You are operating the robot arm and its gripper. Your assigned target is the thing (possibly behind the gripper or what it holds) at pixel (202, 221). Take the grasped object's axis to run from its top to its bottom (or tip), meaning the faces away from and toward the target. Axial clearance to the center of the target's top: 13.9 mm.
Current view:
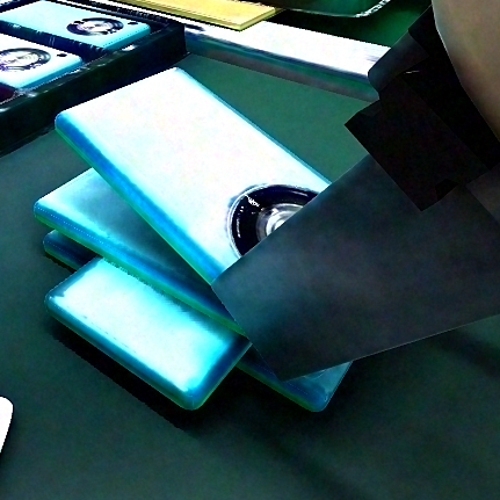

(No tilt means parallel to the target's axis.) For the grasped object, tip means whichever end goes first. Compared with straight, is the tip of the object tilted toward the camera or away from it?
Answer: The tip is tilted 11° away from the camera.
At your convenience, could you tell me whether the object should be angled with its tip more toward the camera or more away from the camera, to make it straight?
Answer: Toward
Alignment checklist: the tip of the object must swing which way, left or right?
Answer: right
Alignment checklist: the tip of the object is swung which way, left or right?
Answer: left
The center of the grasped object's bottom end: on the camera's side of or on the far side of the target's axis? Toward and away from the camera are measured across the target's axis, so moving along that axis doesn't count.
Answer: Camera's side
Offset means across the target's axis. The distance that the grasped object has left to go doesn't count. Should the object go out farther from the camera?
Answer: Yes
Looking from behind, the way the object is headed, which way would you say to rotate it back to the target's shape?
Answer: Counterclockwise.
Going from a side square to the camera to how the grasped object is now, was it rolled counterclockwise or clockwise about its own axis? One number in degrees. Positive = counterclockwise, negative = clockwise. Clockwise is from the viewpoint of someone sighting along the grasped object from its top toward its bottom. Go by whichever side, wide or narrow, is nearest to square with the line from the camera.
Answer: -29
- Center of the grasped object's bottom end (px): (225, 195)
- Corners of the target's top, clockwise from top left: (32, 200), (131, 140), (394, 245), (321, 357)
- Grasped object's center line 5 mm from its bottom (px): (230, 184)
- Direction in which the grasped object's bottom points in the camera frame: [-0.13, 0.69, 0.71]
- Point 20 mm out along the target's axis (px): (206, 169)
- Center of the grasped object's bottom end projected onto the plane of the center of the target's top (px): (222, 231)
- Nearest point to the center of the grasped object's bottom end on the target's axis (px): (205, 186)
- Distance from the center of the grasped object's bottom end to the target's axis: 7.6 mm
